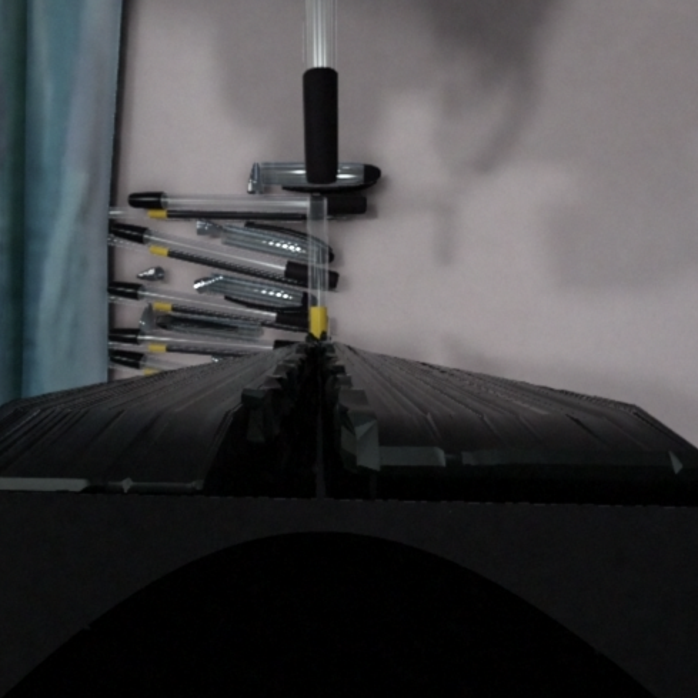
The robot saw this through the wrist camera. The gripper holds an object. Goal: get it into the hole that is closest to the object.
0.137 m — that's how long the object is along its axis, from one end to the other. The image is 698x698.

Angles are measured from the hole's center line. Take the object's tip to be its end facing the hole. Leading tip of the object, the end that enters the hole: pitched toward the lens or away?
Away
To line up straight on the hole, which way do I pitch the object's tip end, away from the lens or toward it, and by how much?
Toward the lens, 18°
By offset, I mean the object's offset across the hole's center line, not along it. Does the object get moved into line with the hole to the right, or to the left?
right
